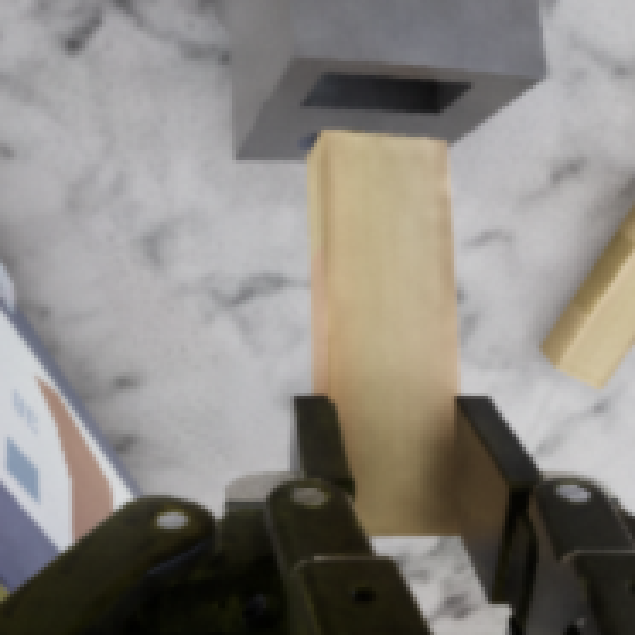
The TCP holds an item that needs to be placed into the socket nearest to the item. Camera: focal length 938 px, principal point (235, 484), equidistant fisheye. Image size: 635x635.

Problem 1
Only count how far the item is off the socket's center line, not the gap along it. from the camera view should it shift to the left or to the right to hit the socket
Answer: to the right

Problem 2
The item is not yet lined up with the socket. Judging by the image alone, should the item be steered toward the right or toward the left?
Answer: Toward the right

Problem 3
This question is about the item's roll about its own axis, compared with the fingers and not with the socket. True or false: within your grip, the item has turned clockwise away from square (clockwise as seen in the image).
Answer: True

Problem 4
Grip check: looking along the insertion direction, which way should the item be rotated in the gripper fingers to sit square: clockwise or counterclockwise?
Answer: Counterclockwise

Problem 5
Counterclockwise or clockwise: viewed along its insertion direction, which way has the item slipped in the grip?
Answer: It has slipped clockwise in the grip.

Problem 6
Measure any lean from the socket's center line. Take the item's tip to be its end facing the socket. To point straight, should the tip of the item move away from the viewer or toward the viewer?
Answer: toward
